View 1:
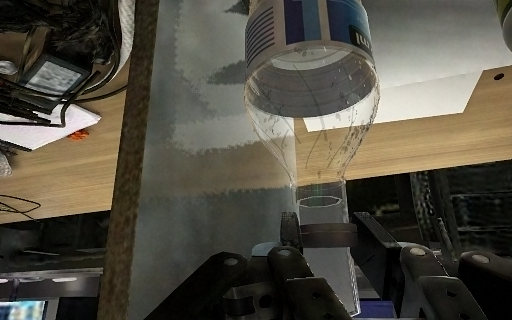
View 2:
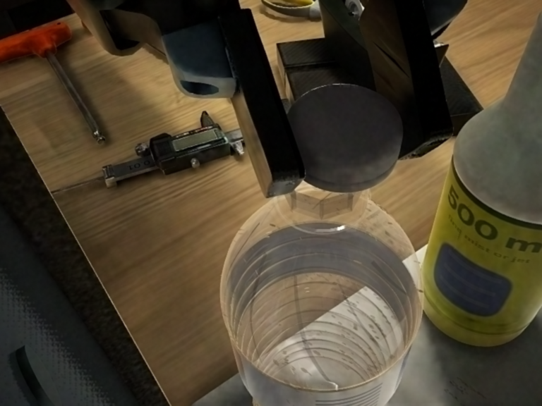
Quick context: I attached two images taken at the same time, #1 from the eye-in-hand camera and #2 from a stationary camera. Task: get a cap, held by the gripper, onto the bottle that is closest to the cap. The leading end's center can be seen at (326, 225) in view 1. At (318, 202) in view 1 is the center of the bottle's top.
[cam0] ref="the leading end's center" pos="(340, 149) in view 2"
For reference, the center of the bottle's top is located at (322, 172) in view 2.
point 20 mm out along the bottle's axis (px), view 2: (323, 109)
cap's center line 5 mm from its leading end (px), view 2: (342, 134)
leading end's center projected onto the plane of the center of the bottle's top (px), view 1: (324, 203)

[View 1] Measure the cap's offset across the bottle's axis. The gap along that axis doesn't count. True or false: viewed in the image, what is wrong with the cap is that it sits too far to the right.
True
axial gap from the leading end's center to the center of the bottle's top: 10.0 mm
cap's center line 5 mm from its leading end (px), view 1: (327, 236)

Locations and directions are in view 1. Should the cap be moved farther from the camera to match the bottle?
No

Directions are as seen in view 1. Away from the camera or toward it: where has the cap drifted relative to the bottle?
Away from it

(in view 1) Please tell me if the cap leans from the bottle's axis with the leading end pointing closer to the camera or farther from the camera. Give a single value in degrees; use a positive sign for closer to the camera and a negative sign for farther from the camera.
6

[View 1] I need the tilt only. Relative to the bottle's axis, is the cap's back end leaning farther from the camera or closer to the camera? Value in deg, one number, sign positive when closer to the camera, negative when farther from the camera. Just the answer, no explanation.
-6
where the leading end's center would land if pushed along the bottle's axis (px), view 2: (338, 178)
